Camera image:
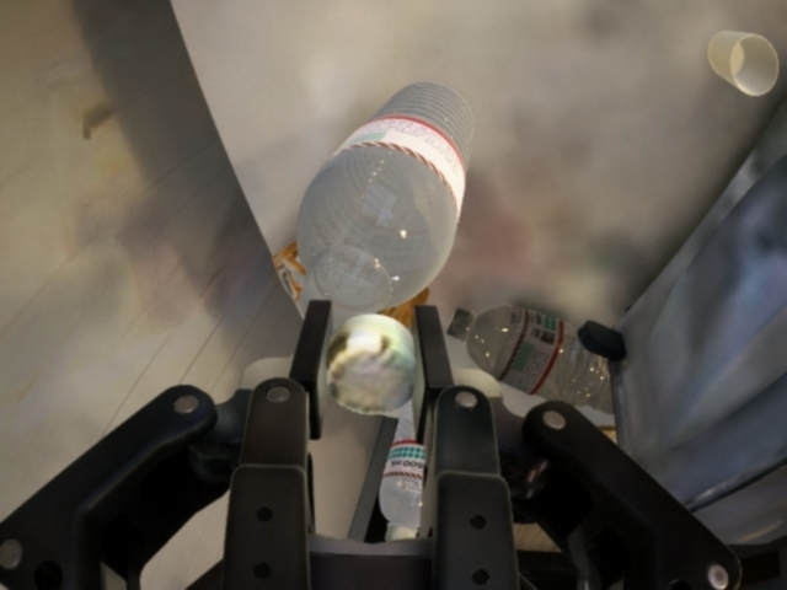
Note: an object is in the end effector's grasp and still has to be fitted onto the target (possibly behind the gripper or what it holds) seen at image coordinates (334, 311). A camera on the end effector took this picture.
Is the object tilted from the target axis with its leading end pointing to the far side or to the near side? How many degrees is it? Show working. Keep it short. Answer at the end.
If it were straight, the object would be seen about 54° from end-on
It's seen about 32° from end-on
Its rear end leans 54 - 32 = 22° to the near side, so its leading end points to the far side
=> 22° to the far side

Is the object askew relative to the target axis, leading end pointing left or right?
left

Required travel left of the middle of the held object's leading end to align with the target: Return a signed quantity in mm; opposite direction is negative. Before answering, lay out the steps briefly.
Leading end at [372, 353], target at [334, 311]
Gap along the axis ≈ 7.7 mm
Pushed straight on, it lands at [378, 335]
Its miss has a component of 50.3 px right
Scale that way ≈ 3.2 px/mm
Offset = 50.3 / 3.2 = 15.7 mm
=> 15.7

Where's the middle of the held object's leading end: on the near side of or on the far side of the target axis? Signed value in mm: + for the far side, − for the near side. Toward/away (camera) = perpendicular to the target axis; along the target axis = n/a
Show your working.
Leading end at [372, 353], target at [334, 311]
Gap along the axis ≈ 7.7 mm
Pushed straight on, it lands at [378, 335]
Its miss has a component of 5.4 px to the far side
Scale that way ≈ 2.04 px/mm
Offset = 5.4 / 2.04 = 2.6 mm
=> 2.6
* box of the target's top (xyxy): [298, 281, 371, 337]
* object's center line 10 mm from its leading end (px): [371, 372]
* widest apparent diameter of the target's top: 77 px
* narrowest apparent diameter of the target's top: 50 px
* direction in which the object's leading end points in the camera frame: [-0.03, -0.40, 0.91]
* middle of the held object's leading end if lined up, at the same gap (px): [325, 329]
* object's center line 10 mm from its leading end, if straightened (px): [362, 380]
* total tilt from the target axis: 24°
